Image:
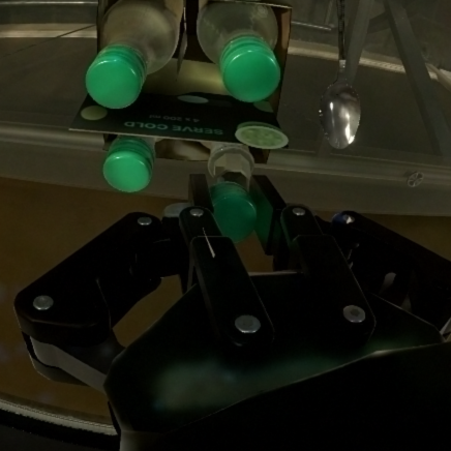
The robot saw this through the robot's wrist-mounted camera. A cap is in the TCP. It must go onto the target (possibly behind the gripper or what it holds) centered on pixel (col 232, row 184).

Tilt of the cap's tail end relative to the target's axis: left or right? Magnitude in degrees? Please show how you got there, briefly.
Leading end at (224, 205)
10 mm back along its center line: (228, 214)
If it were straight, that would be at (225, 220)
The difference has a component of 3.3 px right
At about 2.16 px/mm, that's 3.3 / 2.16 = 1.5 mm
Its tail end leans asin(1.5 / 10) = 9° that way, so its leading end points left
Answer: Right, 9 degrees
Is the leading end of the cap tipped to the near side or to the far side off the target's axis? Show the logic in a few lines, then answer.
Leading end at (224, 205)
10 mm back along its center line: (228, 214)
If it were straight, that would be at (225, 220)
The difference has a component of 5.2 px to the near side
At about 1.48 px/mm, that's 5.2 / 1.48 = 3.5 mm
Its tail end leans asin(3.5 / 10) = 20° that way, so its leading end points to the far side
Answer: Far side
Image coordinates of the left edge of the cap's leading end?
(199, 208)
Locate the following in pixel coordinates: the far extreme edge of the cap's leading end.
(227, 228)
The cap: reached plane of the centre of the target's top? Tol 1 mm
No
